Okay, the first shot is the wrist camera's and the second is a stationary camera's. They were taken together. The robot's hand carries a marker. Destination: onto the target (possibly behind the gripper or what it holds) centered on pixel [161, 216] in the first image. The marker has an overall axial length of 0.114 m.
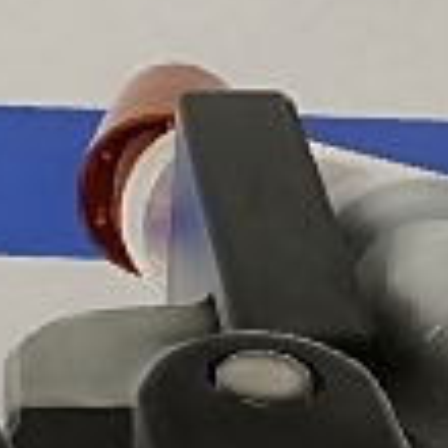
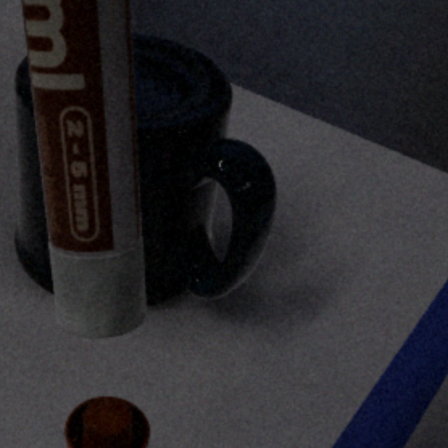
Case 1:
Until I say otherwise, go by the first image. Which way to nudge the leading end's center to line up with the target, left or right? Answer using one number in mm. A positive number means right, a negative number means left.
-5.0

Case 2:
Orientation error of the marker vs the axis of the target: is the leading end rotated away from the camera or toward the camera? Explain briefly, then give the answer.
Leading end at (214, 213)
50 mm back along its center line: (311, 263)
If it were straight, that would be at (181, 447)
The difference has a component of 187.4 px toward the camera
At about 12.36 px/mm, that's 187.4 / 12.36 = 15.2 mm
Its rear end leans asin(15.2 / 50) = 18° that way, so its leading end points away from the camera
So: Away

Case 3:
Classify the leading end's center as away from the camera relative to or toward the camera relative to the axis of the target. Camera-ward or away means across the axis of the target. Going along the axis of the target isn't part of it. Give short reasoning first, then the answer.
The first image: leading end at (214, 213), target at (161, 216)
The second image: leading end at (102, 317), target at (108, 414)
Let g be the gap along the axis, d the offset away from the first image's camera, and s the offset to the right in the first image
s ≈ 5.0 mm
In the first image it looks -1.2 mm out along the axis: 0.36 g + 0.93 d - 0.02 s = -1.2
In the second image it looks 18.9 mm out along the axis: 0.6 g - 0.56 d + 0.58 s = 18.9
Solving: g = 18.8 mm, d = -8.5 mm
So: Toward

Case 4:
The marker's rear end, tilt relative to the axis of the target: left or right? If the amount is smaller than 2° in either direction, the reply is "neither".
Right
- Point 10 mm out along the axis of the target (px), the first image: (154, 253)
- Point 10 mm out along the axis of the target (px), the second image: (110, 384)
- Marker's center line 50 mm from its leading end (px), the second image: (80, 47)
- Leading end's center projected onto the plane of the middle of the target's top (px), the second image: (99, 378)
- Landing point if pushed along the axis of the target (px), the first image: (224, 146)

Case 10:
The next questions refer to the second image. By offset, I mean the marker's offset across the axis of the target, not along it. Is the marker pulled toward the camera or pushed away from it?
pushed
